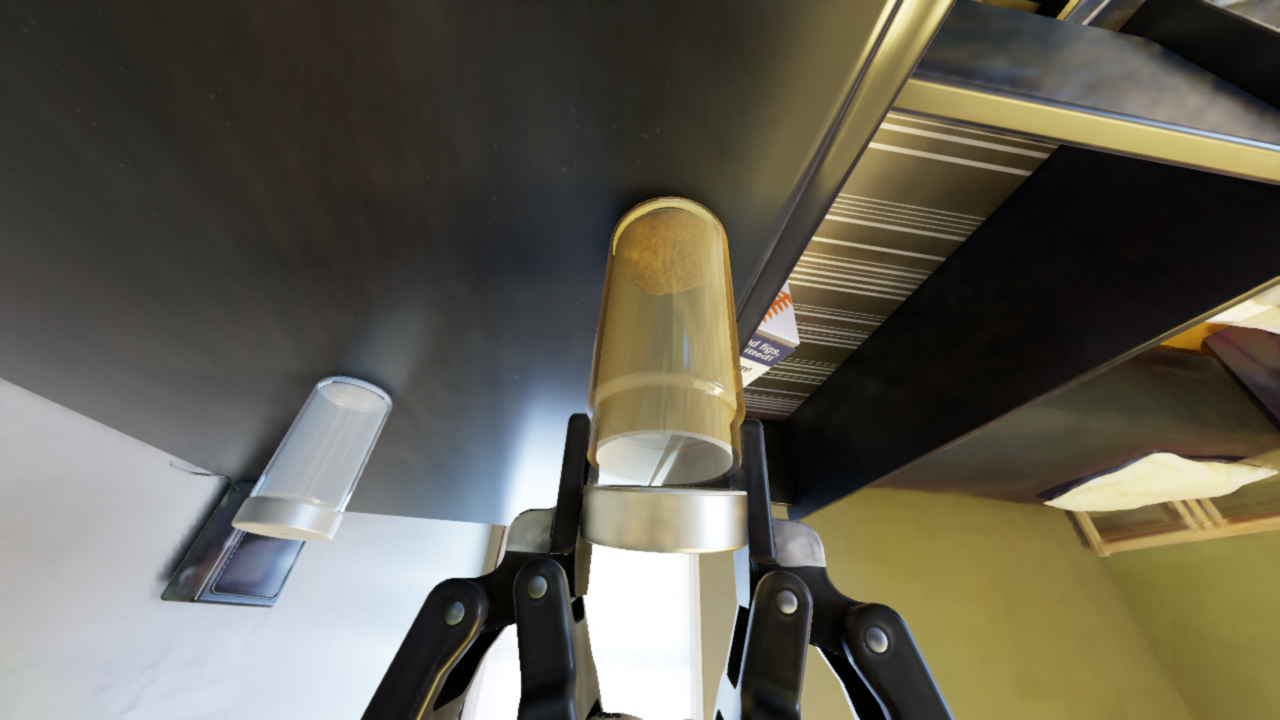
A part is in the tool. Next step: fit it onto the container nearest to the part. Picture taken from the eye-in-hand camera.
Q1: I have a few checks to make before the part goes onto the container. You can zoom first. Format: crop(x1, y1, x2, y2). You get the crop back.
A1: crop(570, 270, 890, 590)
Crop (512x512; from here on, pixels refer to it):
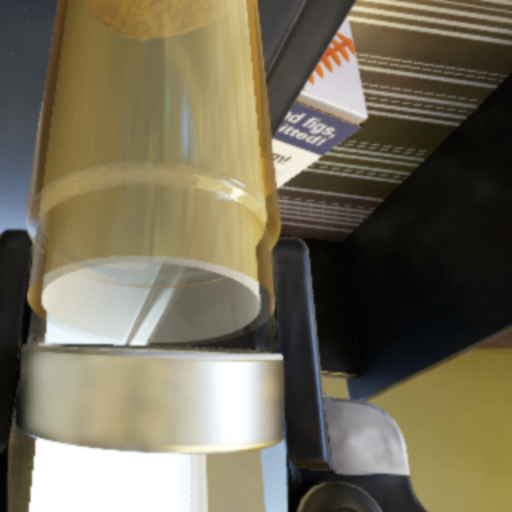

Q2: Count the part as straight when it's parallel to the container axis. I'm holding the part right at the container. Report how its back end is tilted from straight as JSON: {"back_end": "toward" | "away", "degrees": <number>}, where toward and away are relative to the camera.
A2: {"back_end": "away", "degrees": 19}

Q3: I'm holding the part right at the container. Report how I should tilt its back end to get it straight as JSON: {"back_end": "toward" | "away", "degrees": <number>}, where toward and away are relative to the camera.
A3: {"back_end": "toward", "degrees": 19}

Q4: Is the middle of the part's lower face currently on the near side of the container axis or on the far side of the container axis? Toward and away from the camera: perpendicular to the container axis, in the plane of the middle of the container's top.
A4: Far side

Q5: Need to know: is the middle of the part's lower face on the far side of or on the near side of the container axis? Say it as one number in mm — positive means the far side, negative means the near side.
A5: 11.4

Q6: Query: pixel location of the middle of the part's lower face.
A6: [150, 347]

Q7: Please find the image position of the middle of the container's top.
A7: [150, 243]

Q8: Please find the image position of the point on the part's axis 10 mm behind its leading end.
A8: [149, 410]

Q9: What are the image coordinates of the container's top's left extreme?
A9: [28, 239]

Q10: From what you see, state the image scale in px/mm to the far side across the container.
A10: 2.6

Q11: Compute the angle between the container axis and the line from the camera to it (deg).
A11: 64

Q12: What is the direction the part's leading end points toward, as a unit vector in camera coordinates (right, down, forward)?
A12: [0.03, -0.96, 0.28]

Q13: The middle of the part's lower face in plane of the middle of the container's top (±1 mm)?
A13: No

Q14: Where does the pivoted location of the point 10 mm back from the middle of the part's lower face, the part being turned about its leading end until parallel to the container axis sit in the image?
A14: [149, 409]

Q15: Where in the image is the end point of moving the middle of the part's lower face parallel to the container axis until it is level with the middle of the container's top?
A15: [152, 271]

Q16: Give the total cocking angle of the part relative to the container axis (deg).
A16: 19
